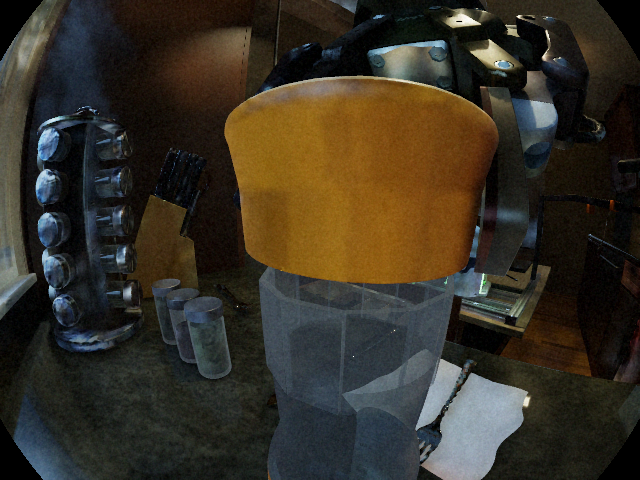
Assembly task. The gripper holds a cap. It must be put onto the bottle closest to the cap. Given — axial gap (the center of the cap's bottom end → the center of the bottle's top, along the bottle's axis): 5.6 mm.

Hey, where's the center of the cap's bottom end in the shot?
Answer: [357, 246]
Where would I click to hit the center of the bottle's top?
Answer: [358, 272]
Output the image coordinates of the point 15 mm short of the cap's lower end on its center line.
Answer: [360, 172]
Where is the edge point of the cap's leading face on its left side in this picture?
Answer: [254, 240]
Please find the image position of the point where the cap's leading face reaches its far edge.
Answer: [358, 229]
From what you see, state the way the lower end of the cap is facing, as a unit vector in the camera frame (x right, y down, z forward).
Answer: [-0.02, 0.98, 0.20]
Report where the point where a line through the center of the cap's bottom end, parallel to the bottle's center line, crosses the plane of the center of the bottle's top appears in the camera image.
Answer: [356, 272]
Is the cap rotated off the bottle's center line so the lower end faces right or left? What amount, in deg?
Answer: 2 degrees left
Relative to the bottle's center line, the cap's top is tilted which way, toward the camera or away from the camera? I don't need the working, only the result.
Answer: toward
